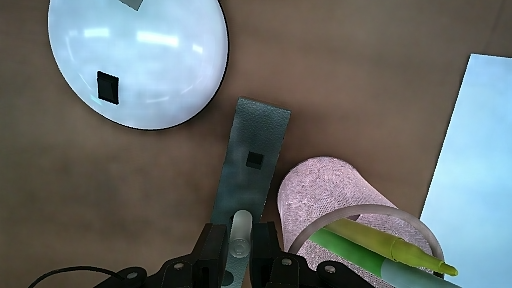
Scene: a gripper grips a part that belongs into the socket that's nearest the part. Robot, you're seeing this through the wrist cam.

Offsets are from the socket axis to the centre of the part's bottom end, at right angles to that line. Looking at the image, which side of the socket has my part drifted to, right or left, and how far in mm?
Right, 3 mm
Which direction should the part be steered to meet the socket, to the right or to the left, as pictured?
It should be steered to the left.
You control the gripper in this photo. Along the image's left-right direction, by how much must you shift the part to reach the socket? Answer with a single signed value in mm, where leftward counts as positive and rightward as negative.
+3 mm
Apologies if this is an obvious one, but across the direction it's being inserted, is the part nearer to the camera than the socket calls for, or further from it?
nearer
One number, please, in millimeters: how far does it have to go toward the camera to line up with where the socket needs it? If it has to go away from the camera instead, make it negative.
-7 mm
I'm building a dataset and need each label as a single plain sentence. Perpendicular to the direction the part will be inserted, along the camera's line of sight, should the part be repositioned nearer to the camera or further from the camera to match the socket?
It should be repositioned further from the camera.
